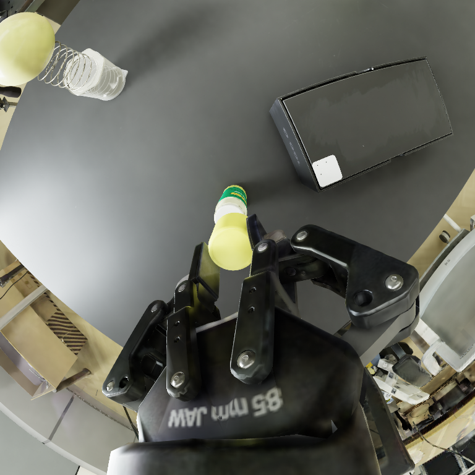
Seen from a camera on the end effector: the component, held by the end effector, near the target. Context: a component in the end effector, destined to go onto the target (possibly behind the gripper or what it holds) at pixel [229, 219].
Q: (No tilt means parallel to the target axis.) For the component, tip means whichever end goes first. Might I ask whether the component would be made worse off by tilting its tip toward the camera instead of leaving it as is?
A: Yes
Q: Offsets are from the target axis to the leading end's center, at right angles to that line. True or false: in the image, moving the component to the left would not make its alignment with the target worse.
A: True
